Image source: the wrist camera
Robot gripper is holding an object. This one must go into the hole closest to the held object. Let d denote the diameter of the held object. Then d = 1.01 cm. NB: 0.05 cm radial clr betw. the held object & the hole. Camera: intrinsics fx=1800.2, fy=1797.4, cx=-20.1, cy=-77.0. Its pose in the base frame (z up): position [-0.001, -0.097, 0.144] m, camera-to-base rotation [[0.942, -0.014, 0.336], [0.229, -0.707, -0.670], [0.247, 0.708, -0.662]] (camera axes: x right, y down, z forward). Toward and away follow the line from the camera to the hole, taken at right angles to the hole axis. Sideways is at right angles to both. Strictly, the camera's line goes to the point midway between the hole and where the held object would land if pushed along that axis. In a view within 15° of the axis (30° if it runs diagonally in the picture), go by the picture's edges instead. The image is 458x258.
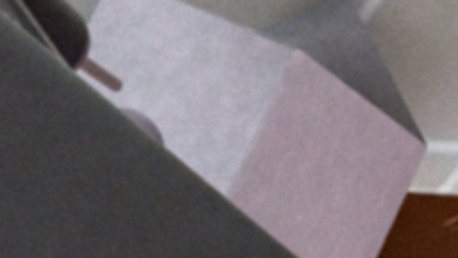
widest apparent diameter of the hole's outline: 105 px
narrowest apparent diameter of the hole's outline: 93 px
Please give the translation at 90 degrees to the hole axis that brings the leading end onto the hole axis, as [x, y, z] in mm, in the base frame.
[-6.3, -6.4, -1.4]
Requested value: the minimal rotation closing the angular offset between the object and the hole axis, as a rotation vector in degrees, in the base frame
[3, 3, 0]
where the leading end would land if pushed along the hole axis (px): (192, 128)
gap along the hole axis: 18 mm
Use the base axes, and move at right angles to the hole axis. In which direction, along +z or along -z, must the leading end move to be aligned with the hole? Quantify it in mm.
1 mm -z
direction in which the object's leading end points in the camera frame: [0.50, 0.37, 0.78]
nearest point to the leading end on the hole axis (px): (43, 122)
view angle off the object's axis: 32°
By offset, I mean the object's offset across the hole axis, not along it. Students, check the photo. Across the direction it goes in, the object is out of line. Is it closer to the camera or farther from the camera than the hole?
Closer
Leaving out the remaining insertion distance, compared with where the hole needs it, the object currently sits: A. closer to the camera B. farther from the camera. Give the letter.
A
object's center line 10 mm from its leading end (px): (76, 58)
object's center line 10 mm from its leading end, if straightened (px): (78, 64)
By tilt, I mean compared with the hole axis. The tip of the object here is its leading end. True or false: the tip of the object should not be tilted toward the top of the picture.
False
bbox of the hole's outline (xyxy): [70, 107, 165, 210]
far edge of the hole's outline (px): (76, 137)
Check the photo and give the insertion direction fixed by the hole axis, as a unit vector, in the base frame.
[0.72, -0.66, -0.21]
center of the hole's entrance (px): (117, 159)
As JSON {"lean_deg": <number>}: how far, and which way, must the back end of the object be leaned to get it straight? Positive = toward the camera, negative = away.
{"lean_deg": 3}
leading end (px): (122, 89)
